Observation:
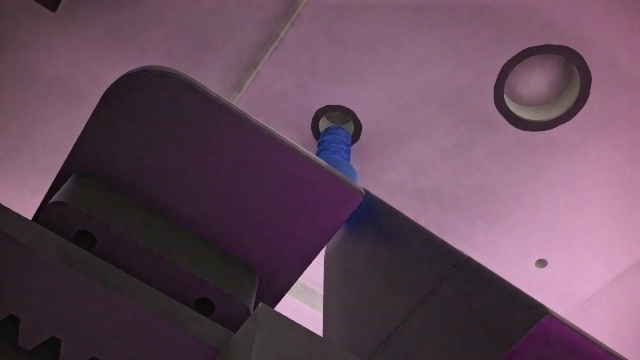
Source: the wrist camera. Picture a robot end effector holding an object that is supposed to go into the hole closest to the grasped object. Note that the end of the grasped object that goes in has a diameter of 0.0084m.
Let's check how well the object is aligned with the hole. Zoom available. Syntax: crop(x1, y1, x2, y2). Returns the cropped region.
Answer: crop(280, 90, 380, 190)
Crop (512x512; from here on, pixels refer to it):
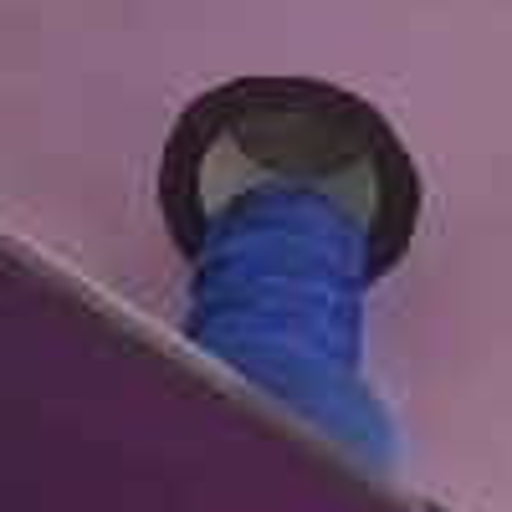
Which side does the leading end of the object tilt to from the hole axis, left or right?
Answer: left
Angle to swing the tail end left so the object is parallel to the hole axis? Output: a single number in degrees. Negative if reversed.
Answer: 2
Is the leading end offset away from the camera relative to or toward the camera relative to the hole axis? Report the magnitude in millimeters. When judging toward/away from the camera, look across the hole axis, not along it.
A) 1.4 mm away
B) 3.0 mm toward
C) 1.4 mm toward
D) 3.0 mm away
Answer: D
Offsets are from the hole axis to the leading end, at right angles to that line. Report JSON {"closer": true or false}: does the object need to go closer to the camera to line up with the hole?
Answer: {"closer": true}
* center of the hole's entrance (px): [288, 193]
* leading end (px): [281, 258]
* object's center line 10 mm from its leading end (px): [271, 357]
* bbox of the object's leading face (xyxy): [197, 181, 366, 332]
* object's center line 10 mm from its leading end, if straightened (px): [262, 363]
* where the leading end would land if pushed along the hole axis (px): [283, 247]
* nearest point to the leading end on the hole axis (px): [286, 203]
